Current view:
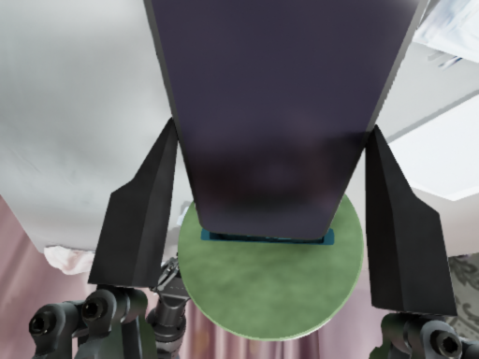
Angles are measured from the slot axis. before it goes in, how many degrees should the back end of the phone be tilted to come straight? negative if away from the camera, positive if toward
+6°

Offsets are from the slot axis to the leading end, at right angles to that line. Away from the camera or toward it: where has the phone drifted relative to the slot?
Toward it

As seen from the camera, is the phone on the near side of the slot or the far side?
near

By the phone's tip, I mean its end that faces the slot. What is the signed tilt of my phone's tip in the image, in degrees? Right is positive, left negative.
-14°

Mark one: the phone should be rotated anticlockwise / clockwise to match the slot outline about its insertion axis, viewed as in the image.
clockwise

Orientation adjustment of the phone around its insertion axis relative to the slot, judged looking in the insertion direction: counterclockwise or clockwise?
clockwise

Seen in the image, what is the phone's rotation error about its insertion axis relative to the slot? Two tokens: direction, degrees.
anticlockwise 2
